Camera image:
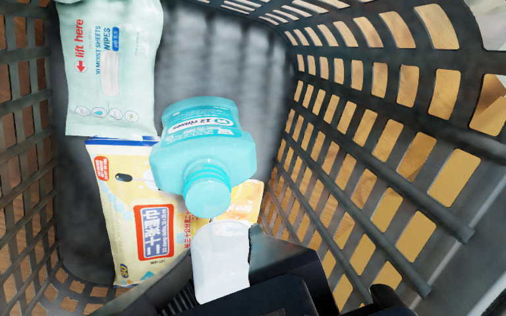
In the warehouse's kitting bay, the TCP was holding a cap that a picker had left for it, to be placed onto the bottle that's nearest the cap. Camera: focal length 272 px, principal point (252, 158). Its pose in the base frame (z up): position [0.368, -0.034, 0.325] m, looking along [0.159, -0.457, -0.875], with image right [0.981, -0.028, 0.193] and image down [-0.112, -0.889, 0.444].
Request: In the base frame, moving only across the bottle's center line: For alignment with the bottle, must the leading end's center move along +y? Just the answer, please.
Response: Yes
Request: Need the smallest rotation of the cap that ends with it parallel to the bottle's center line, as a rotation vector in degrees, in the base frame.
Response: [-13, -2, 0]
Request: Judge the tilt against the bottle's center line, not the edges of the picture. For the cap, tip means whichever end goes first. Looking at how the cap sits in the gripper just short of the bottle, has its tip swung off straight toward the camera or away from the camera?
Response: Its tip has swung 13° toward the camera.
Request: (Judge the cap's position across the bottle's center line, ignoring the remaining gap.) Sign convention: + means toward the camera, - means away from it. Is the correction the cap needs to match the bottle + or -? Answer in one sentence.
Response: The correction is +.
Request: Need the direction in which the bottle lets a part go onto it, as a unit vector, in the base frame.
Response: [0.00, 0.00, -1.00]
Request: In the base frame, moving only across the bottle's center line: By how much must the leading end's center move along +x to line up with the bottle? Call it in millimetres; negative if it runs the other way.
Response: -4.8
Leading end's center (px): (221, 236)
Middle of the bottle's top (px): (208, 201)
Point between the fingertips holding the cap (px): (225, 246)
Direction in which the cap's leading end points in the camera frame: [-0.24, -0.62, 0.75]
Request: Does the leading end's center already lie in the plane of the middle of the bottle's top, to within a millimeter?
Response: No
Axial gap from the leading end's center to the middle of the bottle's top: 13.6 mm
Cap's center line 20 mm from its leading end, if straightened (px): (225, 264)
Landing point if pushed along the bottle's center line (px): (219, 220)
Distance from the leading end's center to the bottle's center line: 15.8 mm
